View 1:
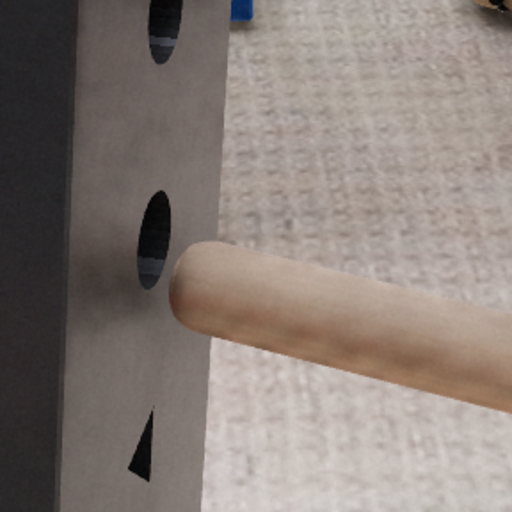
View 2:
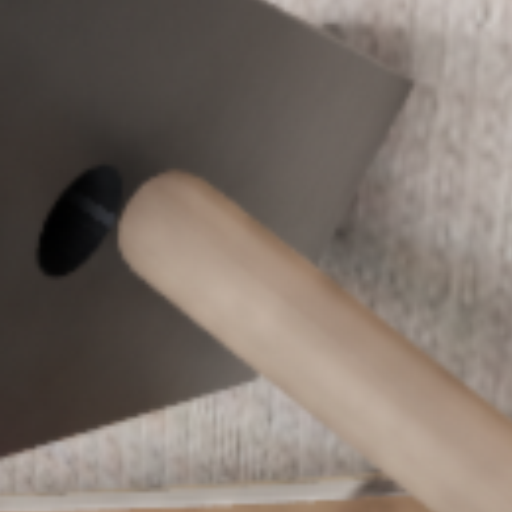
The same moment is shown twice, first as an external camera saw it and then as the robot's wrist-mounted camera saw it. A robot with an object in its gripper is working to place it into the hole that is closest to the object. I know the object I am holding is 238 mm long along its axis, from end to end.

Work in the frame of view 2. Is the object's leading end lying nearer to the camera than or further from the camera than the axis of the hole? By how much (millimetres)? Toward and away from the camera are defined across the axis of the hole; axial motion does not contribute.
Further, 6.0 mm
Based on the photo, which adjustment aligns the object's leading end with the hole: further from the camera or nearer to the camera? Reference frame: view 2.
Nearer
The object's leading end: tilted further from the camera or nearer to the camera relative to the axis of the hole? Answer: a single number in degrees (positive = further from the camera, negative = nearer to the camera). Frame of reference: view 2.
-5
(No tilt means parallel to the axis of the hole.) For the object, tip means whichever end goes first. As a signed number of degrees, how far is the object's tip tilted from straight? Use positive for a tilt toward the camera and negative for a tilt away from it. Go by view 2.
+5°
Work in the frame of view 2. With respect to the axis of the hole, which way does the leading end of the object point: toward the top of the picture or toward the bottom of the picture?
Up
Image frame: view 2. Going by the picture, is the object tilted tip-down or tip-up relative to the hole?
tip-up
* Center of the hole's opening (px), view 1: (154, 240)
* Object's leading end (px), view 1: (179, 279)
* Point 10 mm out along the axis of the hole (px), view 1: (214, 248)
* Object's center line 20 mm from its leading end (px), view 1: (293, 308)
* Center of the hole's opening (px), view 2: (80, 221)
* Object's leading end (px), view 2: (142, 203)
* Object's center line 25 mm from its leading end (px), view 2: (288, 315)
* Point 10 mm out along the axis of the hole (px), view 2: (139, 259)
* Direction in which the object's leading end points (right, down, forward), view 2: [-0.79, -0.60, 0.14]
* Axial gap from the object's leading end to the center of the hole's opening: 3.1 mm
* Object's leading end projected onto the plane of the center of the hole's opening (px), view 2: (124, 193)
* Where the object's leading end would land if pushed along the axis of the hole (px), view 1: (161, 277)
